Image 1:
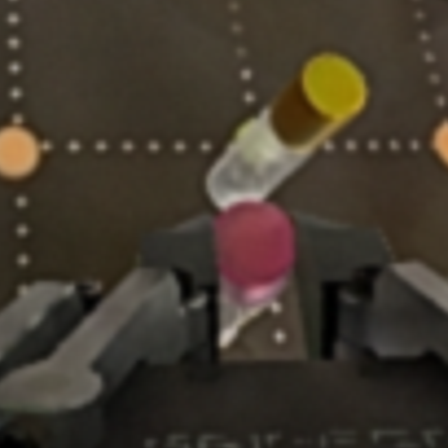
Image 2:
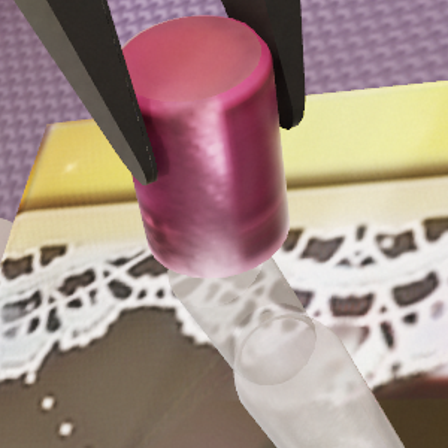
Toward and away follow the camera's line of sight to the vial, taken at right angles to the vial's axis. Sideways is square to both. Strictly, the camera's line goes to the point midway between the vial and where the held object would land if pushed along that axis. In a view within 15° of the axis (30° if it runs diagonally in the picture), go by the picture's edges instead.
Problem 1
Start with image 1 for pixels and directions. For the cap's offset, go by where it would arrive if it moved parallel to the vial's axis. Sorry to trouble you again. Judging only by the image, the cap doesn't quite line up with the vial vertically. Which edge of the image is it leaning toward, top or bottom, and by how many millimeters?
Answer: Top, 1.0 mm
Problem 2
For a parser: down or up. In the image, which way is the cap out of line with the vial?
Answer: up
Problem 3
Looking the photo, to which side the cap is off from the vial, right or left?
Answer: Left
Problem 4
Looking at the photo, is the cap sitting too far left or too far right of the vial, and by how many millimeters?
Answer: Too far left, 2.6 mm
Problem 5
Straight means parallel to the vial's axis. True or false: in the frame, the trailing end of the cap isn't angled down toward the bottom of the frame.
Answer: False
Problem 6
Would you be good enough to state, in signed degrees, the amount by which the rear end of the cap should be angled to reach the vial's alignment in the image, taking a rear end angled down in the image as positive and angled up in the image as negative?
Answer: -4°
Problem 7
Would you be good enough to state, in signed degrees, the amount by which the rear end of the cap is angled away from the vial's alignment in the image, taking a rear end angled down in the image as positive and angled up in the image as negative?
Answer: +4°
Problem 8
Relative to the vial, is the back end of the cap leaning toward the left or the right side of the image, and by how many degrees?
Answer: Toward the left side, 18 degrees
